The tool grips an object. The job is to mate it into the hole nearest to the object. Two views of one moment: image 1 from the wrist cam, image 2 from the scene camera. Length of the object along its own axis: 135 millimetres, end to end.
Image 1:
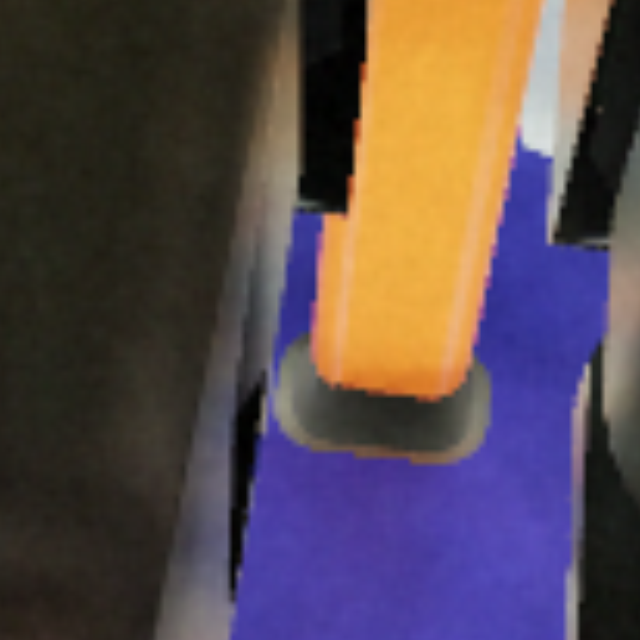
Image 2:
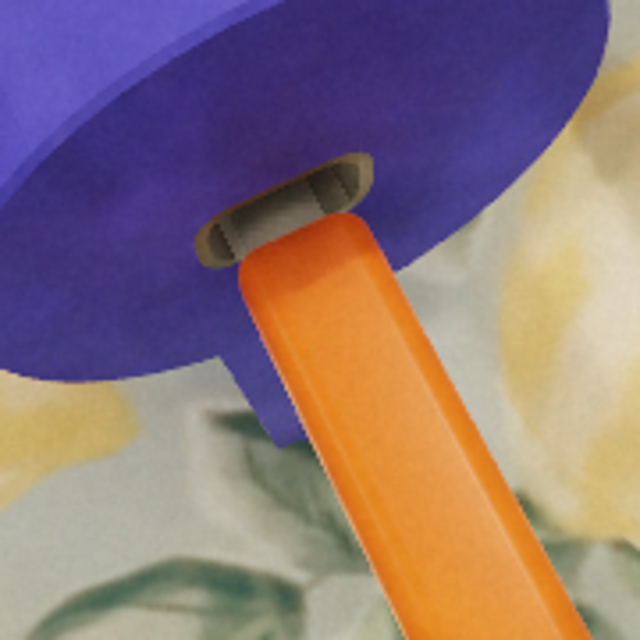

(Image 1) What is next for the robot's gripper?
Swing the object's back end 5 degrees away from the viewer, pivoting on its leading end. Move the object 1.5 mm toward the viewer. Then guide it straight in.
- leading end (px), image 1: (389, 362)
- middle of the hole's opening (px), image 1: (383, 394)
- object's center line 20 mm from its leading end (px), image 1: (413, 199)
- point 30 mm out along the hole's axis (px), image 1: (420, 107)
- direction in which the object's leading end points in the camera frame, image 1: [-0.08, 0.57, 0.82]
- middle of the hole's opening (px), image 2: (284, 213)
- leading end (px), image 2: (293, 240)
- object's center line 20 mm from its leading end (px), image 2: (404, 458)
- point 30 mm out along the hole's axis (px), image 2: (460, 560)
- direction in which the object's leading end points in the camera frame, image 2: [-0.36, -0.86, 0.37]
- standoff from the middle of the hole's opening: 1.8 mm
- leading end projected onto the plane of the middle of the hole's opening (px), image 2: (283, 222)
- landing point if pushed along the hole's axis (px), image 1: (387, 377)
